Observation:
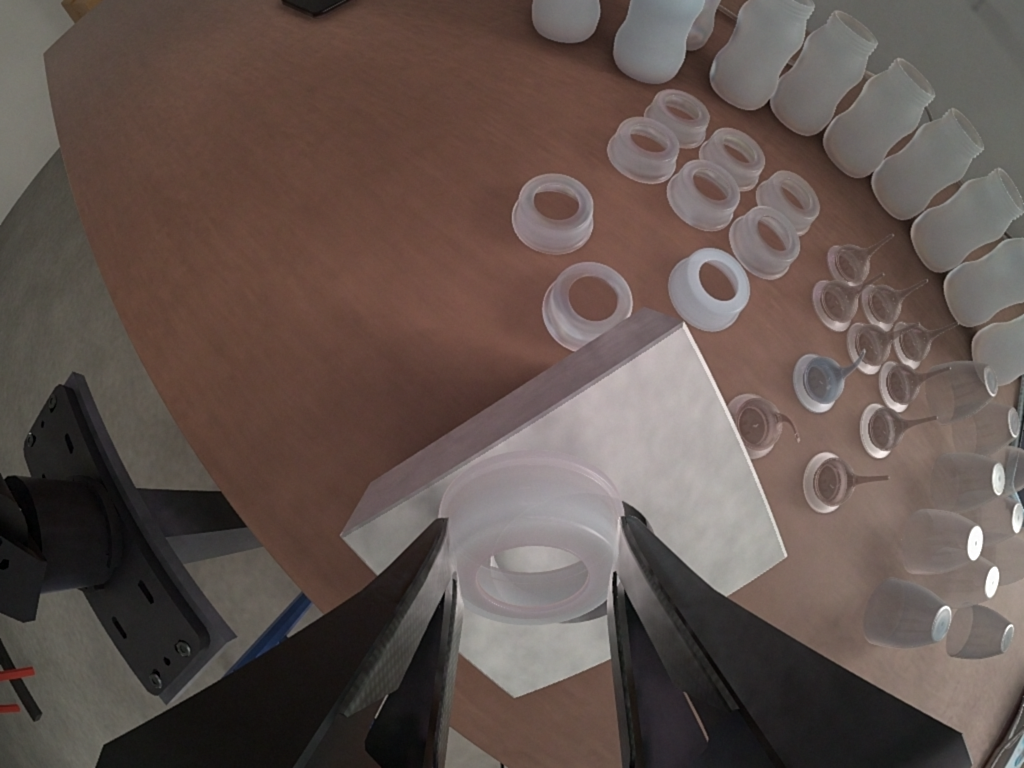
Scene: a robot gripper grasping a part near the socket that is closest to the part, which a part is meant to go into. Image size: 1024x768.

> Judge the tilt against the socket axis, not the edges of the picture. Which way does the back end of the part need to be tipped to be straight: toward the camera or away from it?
The back end needs to be tipped toward the camera.

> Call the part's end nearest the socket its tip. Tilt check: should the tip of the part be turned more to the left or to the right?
left

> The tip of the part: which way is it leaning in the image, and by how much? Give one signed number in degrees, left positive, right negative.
-3°

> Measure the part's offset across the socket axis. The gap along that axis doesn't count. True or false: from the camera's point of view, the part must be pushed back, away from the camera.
True

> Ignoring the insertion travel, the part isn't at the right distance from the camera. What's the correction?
Move it farther from the camera.

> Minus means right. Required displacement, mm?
-9.5 mm

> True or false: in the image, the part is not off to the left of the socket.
False

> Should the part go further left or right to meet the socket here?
right
